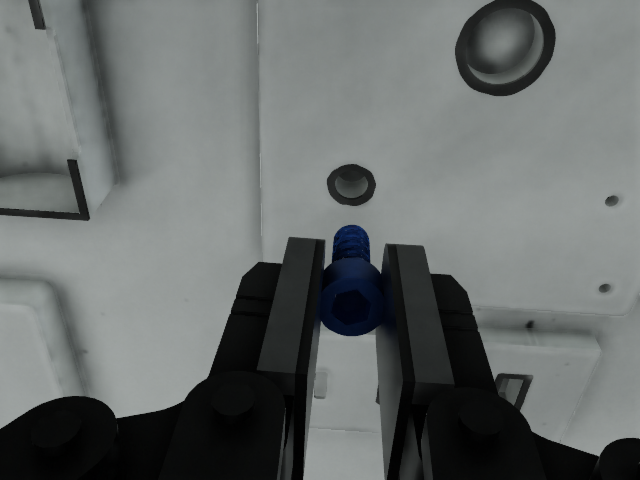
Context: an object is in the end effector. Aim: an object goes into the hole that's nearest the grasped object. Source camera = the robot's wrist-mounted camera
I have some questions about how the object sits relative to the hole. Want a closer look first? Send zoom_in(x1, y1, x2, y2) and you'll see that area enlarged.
zoom_in(230, 120, 470, 360)
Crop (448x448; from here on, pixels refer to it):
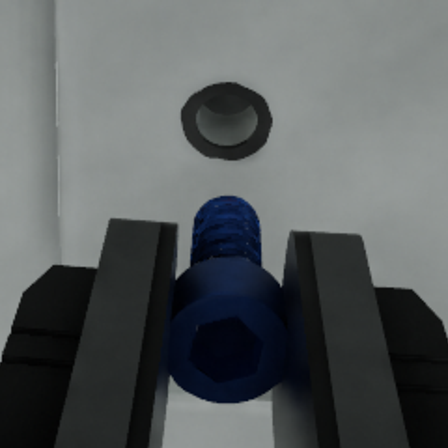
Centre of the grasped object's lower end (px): (226,225)
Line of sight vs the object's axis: 25°
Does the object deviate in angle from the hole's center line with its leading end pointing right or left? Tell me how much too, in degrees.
0°
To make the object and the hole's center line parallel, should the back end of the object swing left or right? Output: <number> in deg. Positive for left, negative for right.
0
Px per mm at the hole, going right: 7.0
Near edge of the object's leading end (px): (227,194)
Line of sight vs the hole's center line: 29°
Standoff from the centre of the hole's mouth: 0.0259 m
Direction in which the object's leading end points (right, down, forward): [0.05, -0.42, 0.90]
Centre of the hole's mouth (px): (226,122)
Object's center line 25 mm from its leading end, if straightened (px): (224,366)
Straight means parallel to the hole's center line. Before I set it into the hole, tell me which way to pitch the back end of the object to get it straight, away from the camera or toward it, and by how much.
Away from the camera by 10°
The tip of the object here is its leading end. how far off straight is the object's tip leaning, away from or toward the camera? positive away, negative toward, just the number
+10°
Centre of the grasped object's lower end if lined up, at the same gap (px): (224,227)
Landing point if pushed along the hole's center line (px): (228,121)
